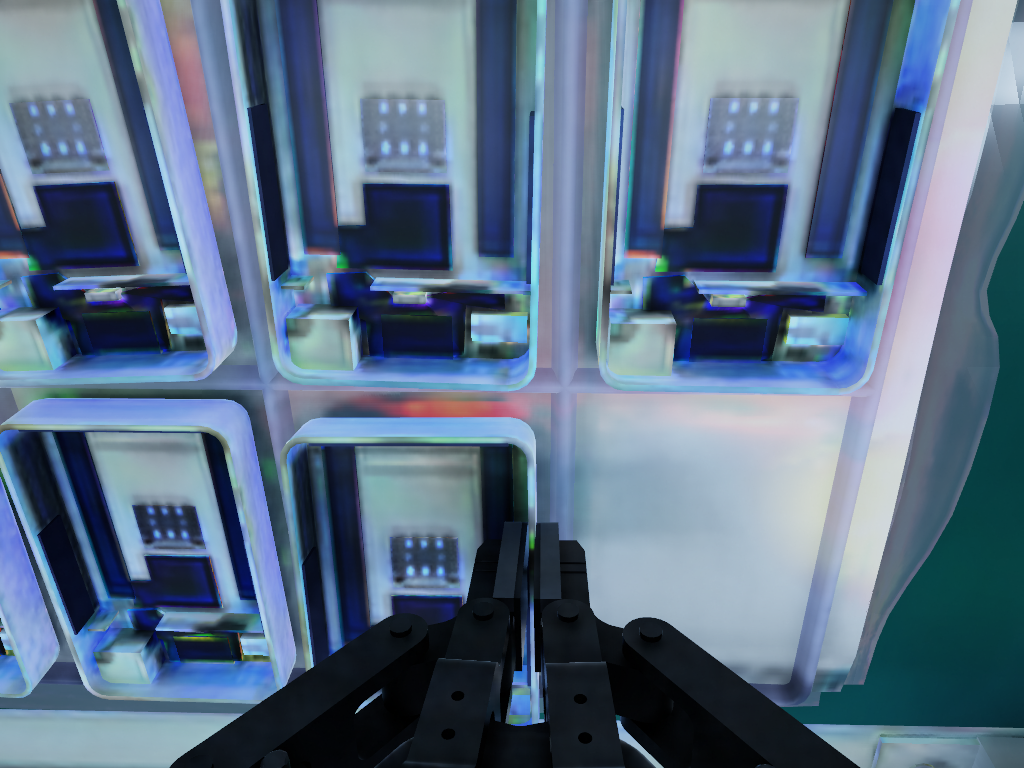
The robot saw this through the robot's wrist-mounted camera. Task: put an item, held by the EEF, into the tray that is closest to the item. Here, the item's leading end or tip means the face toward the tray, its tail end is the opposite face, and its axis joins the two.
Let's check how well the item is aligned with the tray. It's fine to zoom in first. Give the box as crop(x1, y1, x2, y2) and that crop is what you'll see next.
crop(140, 218, 690, 768)
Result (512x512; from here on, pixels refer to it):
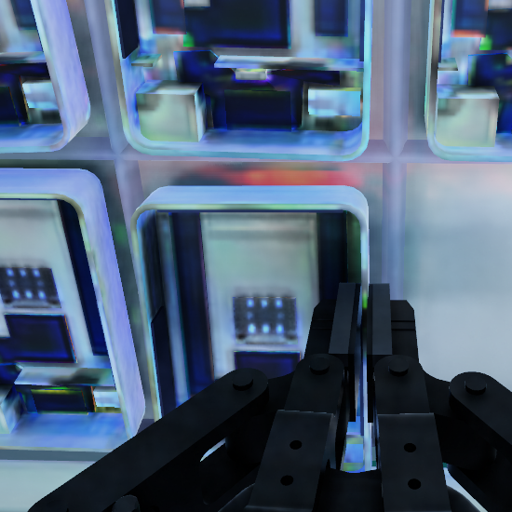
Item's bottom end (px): (267, 335)
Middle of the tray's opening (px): (268, 316)
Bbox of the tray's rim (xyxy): [122, 159, 391, 444]
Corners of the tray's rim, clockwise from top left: (122, 159), (391, 162), (386, 444), (171, 437)
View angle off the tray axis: 41 degrees
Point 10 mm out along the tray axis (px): (263, 336)
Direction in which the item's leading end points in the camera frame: [0.06, -0.29, 0.95]
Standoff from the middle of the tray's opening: 8.6 mm
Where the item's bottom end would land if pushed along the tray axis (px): (271, 318)

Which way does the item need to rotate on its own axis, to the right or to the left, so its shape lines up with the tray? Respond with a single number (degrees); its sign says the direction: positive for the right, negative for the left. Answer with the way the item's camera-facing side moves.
1

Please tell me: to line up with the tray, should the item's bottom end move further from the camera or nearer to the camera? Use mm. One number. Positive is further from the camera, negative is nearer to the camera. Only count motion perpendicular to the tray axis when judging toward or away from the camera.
-0.3

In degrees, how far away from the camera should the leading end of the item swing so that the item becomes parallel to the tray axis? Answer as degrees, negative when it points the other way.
-9

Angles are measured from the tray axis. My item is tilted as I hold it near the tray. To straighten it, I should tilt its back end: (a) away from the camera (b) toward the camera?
a

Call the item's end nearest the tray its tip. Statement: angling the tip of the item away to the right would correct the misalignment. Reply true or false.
false

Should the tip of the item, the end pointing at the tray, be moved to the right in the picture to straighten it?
No

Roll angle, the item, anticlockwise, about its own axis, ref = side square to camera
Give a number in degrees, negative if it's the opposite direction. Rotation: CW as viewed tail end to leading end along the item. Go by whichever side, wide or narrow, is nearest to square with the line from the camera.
18
